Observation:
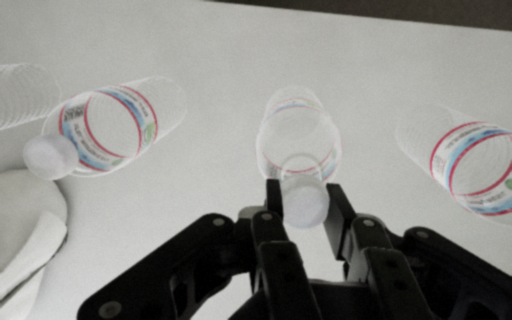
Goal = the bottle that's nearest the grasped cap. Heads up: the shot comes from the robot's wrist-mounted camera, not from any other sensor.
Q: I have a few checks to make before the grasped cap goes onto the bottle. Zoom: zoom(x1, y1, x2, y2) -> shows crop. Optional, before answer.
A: zoom(250, 140, 350, 240)
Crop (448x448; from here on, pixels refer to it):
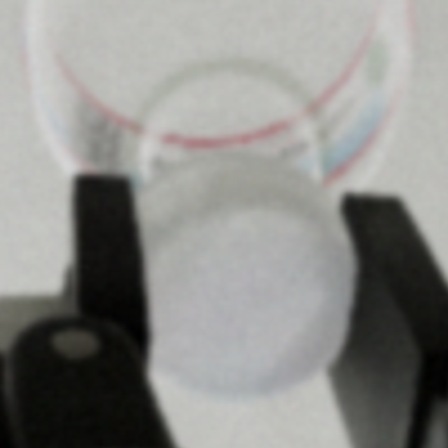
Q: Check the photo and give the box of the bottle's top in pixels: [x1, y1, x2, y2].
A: [144, 106, 322, 266]
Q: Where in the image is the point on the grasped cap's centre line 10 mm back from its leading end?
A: (237, 296)
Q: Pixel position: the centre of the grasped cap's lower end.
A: (228, 256)
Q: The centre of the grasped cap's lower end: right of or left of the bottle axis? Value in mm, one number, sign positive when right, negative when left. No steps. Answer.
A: -2
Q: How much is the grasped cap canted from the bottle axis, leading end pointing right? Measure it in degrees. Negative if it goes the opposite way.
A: -3
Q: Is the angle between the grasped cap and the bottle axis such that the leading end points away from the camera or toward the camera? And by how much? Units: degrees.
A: 0 degrees
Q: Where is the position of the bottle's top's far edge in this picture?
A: (241, 266)
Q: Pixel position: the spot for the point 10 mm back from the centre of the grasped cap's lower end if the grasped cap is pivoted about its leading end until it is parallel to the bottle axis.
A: (232, 297)
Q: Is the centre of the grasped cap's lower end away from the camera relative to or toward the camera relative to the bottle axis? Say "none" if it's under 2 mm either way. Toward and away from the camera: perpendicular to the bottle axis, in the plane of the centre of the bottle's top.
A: Away
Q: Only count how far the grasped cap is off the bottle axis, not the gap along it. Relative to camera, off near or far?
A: Far
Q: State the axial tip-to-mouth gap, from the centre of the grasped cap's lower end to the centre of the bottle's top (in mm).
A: 13 mm
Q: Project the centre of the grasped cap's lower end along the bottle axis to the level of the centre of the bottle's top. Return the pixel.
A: (223, 210)
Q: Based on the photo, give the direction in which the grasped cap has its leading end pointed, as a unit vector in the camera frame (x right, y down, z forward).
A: [0.03, -0.34, 0.94]
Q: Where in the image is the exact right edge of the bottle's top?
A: (322, 178)
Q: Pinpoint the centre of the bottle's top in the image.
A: (233, 188)
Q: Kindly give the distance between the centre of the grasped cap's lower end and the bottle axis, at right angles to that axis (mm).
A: 3 mm
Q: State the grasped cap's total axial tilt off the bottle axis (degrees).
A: 3 degrees
